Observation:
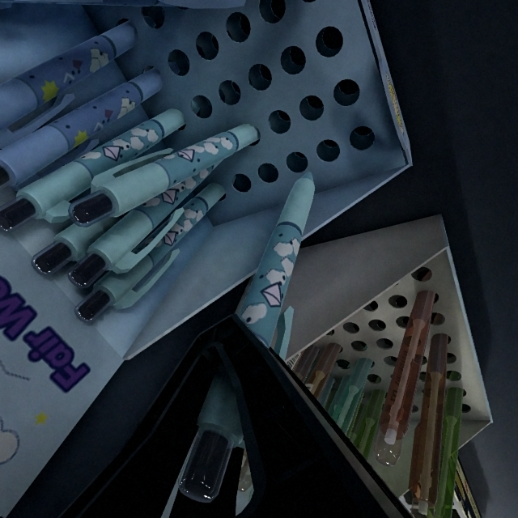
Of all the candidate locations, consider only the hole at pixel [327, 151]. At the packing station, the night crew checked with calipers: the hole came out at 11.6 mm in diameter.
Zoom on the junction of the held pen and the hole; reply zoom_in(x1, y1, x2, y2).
zoom_in(270, 100, 370, 200)
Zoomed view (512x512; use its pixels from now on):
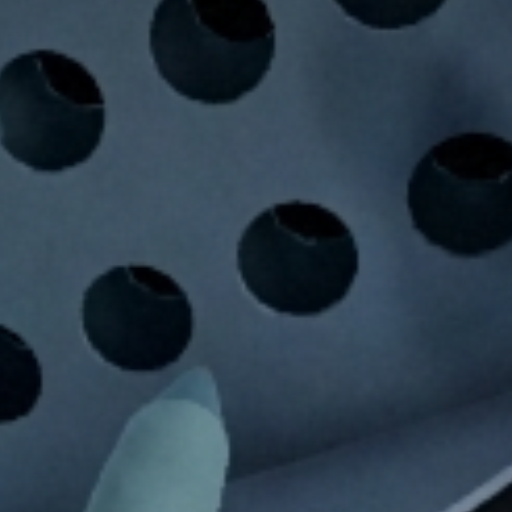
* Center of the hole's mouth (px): [296, 261]
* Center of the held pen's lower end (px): [200, 377]
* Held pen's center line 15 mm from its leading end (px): [173, 455]
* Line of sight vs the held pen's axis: 27.1°
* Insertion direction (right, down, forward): [0.25, -0.59, 0.76]
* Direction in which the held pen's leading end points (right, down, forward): [0.26, -0.61, 0.75]
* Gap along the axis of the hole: 18.3 mm
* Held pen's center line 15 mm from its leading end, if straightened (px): [173, 451]
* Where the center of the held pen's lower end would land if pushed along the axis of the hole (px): [228, 299]

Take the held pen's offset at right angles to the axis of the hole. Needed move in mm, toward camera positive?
5.7 mm

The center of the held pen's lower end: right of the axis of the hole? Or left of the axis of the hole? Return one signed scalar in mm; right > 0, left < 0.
-5.1

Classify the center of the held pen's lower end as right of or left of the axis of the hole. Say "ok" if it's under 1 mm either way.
Left

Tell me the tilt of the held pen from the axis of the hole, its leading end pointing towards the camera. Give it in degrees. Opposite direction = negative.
1.4
